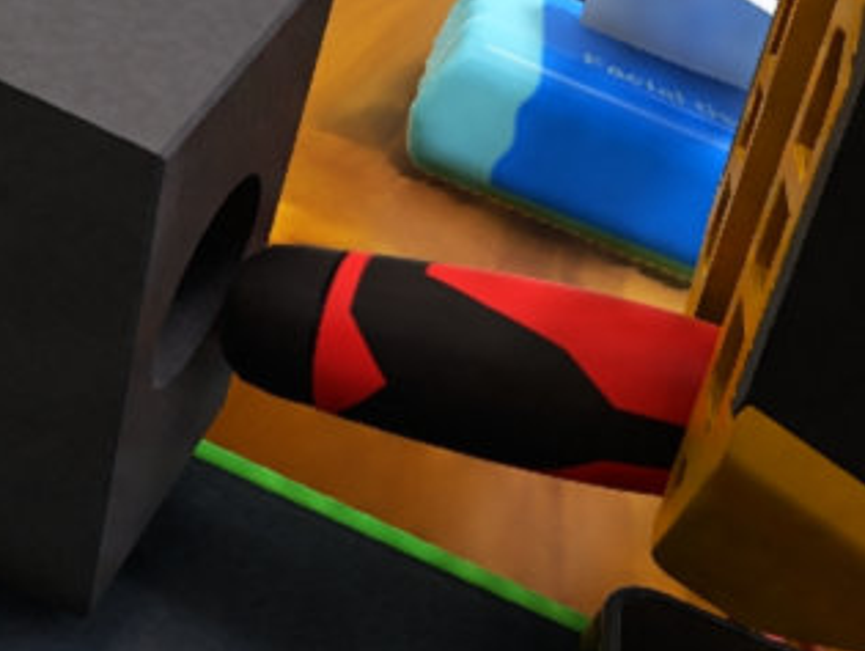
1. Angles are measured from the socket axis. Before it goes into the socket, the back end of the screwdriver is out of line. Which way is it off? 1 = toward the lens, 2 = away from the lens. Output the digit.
1
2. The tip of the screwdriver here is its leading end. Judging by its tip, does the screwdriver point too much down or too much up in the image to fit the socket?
down
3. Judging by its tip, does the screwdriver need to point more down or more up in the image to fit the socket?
up
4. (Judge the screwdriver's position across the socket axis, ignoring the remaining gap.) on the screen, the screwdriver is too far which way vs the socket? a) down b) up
a
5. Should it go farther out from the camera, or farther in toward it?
Farther in toward the camera, 11 mm.
